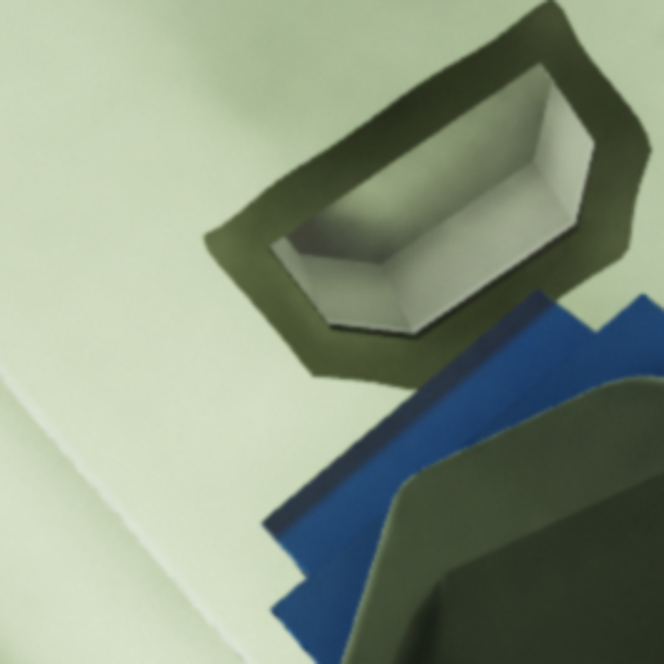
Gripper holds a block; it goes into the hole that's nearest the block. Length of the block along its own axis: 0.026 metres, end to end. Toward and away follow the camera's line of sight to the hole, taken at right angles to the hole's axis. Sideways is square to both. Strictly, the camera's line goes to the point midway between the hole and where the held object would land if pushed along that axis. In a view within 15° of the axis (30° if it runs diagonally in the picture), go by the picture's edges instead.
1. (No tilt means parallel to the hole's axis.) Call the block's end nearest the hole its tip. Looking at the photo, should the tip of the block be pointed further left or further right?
It should be pointed further right.
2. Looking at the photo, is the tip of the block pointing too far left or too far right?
It's pointing too far left.
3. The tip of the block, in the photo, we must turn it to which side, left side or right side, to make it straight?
right
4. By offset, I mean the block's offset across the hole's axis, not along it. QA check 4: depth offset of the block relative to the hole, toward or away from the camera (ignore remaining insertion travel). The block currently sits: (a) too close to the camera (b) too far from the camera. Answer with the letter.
a
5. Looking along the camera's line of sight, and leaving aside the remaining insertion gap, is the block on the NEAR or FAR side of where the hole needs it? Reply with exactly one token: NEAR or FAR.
NEAR
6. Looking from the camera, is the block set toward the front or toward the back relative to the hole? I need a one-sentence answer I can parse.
It is set toward the front.
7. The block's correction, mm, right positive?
5.8 mm
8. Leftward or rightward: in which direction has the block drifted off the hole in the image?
Leftward
